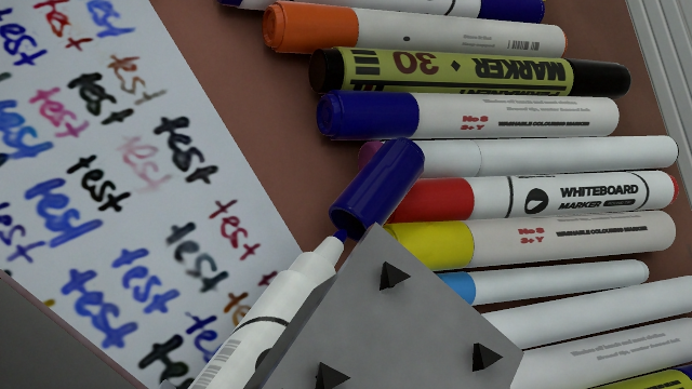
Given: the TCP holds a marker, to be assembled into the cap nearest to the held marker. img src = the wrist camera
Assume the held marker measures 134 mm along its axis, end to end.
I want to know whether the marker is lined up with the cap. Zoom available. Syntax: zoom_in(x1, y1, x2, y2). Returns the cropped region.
zoom_in(260, 190, 380, 310)
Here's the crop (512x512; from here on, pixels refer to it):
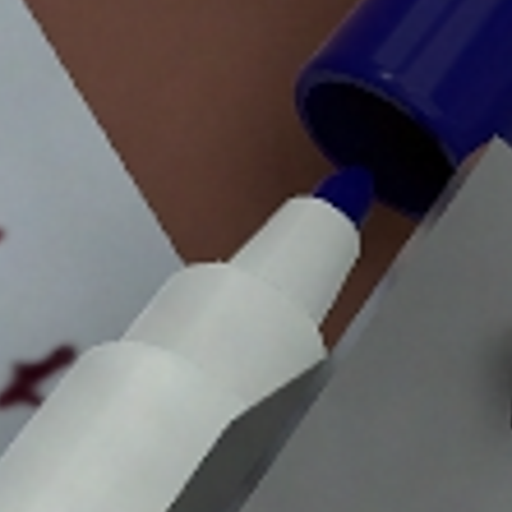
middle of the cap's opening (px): [382, 149]
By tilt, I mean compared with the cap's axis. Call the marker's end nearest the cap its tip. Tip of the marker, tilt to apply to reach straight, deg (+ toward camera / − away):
14°
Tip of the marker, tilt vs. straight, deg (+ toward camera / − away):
-14°
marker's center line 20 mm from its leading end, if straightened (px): [199, 375]
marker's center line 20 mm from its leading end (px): [228, 357]
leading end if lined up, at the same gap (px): [366, 169]
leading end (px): [365, 169]
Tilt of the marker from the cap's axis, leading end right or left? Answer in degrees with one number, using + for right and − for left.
-2
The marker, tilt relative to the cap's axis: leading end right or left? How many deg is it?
2° left
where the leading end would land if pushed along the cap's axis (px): [381, 150]
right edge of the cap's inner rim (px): [456, 209]
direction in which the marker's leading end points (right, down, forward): [0.46, -0.60, 0.66]
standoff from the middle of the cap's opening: 2.0 mm
